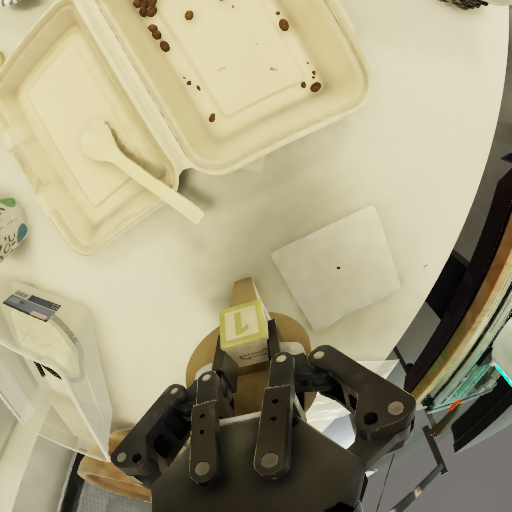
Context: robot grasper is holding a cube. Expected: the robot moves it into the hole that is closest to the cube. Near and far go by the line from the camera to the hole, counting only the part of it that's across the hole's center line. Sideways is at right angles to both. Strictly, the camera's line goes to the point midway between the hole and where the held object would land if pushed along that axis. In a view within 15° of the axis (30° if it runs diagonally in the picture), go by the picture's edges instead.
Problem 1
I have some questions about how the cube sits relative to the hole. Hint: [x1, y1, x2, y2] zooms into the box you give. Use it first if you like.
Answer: [180, 250, 330, 400]
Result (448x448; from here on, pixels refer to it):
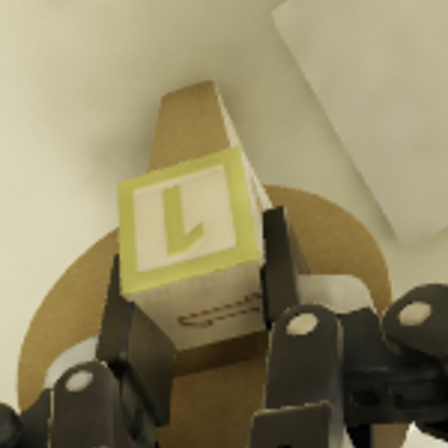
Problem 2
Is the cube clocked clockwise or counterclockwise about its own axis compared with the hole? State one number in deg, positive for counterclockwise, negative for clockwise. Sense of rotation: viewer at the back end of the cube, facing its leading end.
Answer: 0
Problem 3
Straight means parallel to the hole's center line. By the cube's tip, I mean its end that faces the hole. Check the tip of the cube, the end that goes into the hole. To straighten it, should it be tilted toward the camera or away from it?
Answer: Toward the camera
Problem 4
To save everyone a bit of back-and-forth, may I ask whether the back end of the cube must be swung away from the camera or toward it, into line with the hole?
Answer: Away
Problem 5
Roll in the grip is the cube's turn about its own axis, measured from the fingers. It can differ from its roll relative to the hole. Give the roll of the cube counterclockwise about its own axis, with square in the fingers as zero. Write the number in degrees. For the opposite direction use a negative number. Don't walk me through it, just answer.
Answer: -1
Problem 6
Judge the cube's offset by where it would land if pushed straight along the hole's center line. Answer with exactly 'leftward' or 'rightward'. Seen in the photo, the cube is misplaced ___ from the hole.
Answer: rightward
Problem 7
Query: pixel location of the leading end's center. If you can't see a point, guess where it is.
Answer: [229, 283]
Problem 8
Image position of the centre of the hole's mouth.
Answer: [191, 321]
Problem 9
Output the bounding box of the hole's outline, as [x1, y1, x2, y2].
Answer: [130, 258, 258, 387]
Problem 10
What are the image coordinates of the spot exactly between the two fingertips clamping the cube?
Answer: [214, 262]
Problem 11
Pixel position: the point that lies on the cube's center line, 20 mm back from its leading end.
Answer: [201, 239]
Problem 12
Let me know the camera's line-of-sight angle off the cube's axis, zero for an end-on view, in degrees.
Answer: 34
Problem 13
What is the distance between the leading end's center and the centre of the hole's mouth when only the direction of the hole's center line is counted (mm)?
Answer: 8.7
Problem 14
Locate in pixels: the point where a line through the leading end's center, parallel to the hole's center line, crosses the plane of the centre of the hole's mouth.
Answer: [241, 304]
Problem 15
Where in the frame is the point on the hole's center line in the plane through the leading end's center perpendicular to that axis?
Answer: [178, 300]
